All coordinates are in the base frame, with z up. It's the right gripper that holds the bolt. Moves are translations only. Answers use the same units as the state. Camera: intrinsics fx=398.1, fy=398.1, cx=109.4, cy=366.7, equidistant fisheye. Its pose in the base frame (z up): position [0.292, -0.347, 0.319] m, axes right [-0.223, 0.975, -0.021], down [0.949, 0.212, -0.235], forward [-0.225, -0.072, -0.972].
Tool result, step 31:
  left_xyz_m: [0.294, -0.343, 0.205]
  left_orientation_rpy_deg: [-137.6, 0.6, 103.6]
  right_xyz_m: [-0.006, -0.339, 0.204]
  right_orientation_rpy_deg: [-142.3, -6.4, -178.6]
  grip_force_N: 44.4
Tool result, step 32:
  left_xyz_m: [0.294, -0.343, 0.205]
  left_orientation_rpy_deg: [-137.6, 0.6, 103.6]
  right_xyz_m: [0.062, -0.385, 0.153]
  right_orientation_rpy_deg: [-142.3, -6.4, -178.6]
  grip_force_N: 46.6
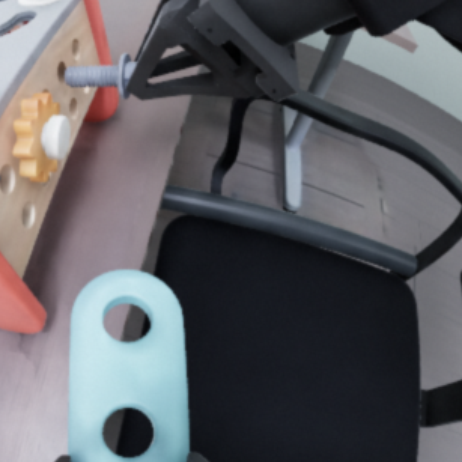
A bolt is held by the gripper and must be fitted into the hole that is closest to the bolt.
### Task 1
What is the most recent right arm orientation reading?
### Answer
[-142.3, -6.4, -178.6]
